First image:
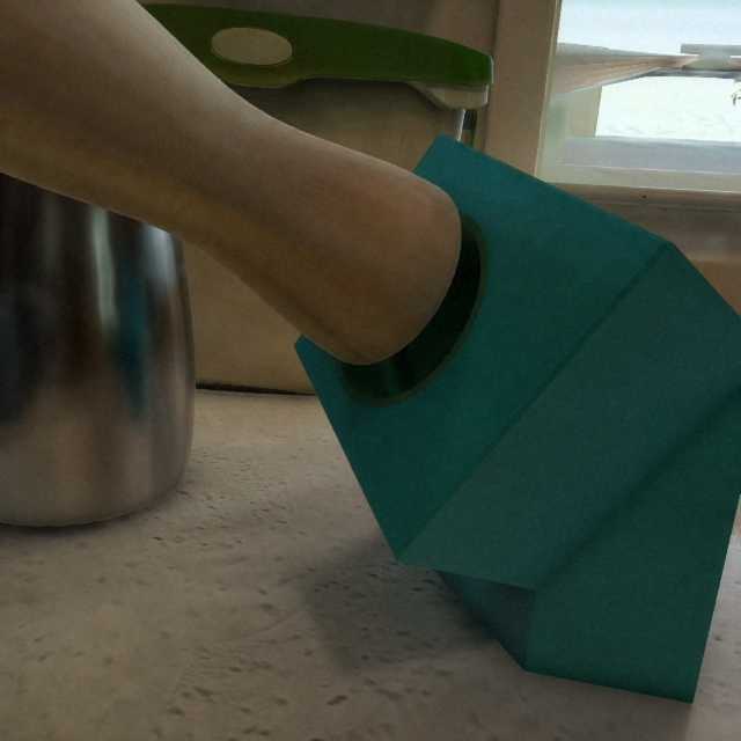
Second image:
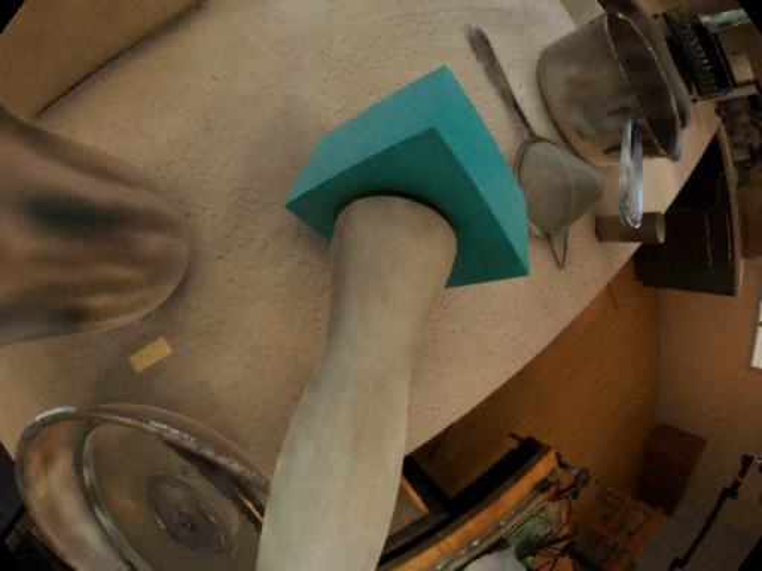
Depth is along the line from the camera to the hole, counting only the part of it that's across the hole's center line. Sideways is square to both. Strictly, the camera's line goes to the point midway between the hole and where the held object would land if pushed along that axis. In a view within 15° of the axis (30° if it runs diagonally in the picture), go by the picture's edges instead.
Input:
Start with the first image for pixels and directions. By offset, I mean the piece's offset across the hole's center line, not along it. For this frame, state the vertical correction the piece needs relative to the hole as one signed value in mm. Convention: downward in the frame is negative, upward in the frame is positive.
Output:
-4.3 mm

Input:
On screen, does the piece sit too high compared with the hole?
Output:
Yes

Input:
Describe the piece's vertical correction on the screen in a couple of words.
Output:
Move it down

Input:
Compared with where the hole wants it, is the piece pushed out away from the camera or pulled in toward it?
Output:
Pushed out

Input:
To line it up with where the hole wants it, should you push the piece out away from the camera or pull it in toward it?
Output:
Pull in
